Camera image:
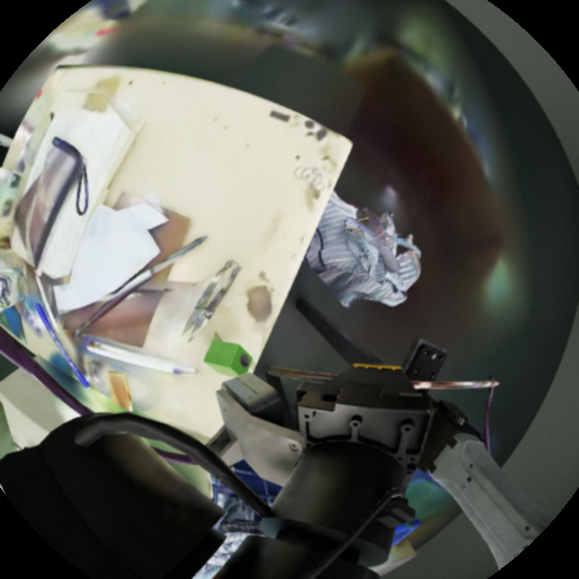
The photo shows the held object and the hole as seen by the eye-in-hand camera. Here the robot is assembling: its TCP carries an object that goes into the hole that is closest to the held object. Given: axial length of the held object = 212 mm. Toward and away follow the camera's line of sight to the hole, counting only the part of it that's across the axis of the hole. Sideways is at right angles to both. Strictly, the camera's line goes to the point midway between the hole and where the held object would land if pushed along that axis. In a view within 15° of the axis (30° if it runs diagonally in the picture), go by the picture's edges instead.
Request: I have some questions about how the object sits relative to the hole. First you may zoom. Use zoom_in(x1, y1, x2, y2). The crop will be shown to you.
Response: zoom_in(220, 300, 320, 400)
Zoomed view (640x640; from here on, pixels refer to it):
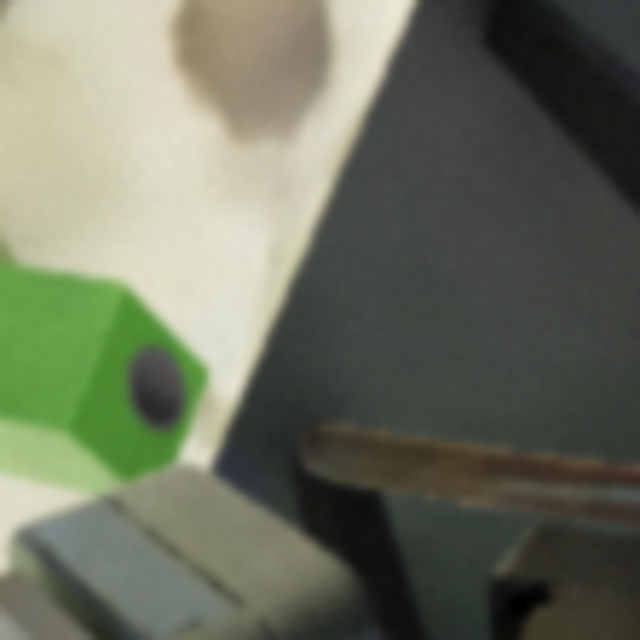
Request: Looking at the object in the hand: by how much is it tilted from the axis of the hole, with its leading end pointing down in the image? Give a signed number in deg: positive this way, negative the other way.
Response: 0
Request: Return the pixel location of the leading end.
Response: [311, 450]
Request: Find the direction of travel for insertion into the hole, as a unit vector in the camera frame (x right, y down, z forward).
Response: [-0.91, 0.00, 0.41]
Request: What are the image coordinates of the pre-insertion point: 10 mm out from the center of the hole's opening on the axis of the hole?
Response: [209, 398]
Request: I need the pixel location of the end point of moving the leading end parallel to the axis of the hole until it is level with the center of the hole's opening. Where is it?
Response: [158, 422]
